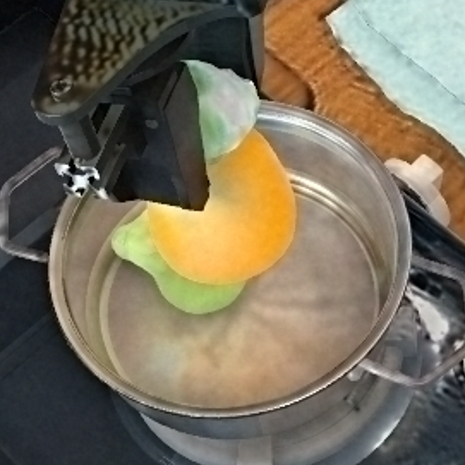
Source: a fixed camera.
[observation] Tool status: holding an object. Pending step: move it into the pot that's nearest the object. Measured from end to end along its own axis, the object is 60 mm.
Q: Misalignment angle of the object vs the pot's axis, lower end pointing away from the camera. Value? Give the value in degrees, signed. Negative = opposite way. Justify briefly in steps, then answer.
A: If it were straight, the object would be seen about 32° from end-on
It's seen about 41° from end-on
Its rear end leans 41 - 32 = 9° away from the camera, so its lower end points toward the camera
=> -9

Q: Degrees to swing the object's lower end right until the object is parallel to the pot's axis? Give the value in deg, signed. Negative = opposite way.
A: -1

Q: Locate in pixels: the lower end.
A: (227, 232)

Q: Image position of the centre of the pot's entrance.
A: (228, 250)

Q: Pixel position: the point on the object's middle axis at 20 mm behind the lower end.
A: (214, 184)

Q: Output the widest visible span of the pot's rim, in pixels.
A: 349

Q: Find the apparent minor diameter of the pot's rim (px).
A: 297

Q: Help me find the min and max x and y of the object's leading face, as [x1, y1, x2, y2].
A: [160, 180, 294, 287]

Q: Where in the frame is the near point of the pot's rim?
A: (263, 403)

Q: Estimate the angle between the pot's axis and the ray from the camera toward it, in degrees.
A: 31

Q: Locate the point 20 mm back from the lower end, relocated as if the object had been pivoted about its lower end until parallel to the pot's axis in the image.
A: (218, 193)

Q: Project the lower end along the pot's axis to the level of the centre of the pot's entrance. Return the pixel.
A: (231, 250)
